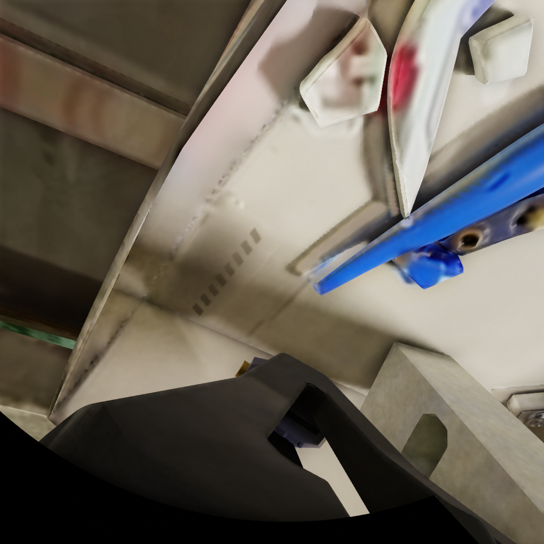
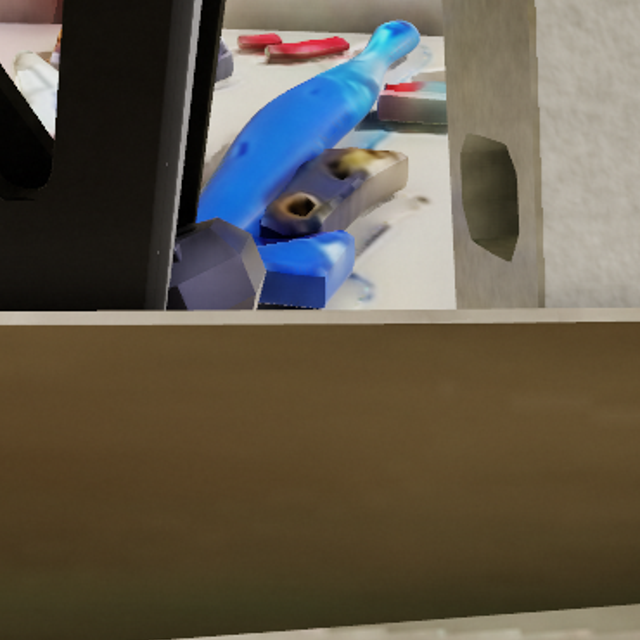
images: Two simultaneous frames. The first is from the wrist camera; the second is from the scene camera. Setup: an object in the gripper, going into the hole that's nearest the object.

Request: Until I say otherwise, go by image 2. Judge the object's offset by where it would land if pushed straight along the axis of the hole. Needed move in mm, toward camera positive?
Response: -2 mm
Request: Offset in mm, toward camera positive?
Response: 2 mm
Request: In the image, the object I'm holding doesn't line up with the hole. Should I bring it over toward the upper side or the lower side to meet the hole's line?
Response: upper
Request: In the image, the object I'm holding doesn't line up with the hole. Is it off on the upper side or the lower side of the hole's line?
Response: lower
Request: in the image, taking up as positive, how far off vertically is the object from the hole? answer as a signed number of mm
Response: -5 mm
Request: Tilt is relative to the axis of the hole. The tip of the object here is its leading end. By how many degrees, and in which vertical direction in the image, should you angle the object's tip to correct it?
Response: 15° down
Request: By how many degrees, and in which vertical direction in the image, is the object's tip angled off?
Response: 15° up
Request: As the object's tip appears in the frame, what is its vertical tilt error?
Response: Tip tilted up
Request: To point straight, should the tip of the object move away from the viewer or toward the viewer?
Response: away
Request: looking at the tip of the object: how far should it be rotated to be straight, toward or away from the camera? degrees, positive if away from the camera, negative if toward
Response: +16°
